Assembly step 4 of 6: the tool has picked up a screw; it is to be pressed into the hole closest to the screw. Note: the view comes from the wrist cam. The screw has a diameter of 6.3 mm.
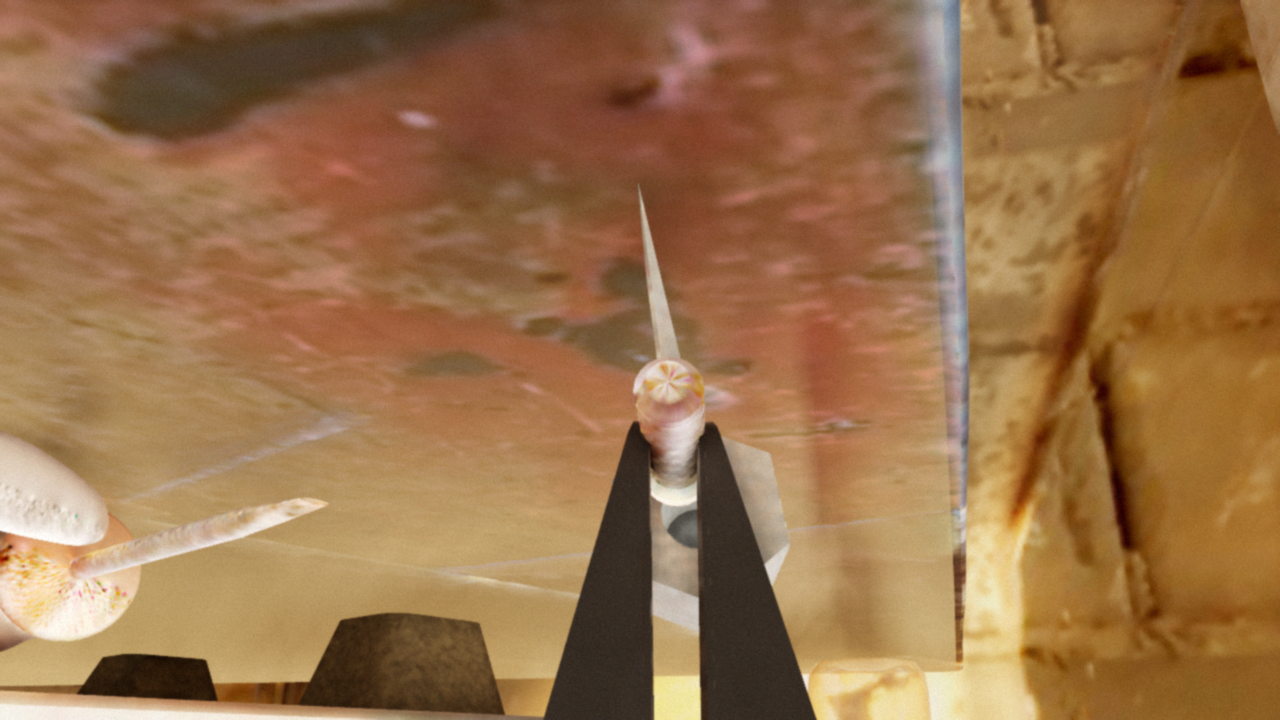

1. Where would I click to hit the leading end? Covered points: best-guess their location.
[677, 475]
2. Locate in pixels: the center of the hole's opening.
[699, 510]
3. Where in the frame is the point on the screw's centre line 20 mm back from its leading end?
[669, 399]
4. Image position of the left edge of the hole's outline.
[660, 511]
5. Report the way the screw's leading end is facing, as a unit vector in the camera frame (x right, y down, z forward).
[0.06, 0.38, 0.92]
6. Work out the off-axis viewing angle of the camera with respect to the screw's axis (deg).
16 degrees
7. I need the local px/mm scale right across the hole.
10.8
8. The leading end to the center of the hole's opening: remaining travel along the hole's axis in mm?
Unclear when looking along the axis: probably 0 to 6 mm. A look from the side would settle it.
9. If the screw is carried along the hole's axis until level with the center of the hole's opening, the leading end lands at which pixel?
[677, 481]
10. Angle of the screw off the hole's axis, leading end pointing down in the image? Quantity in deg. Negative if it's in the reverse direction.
1
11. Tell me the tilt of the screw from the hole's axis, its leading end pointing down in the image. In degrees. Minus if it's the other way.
1
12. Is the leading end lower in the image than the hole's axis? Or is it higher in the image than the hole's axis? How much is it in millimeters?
higher, 3 mm
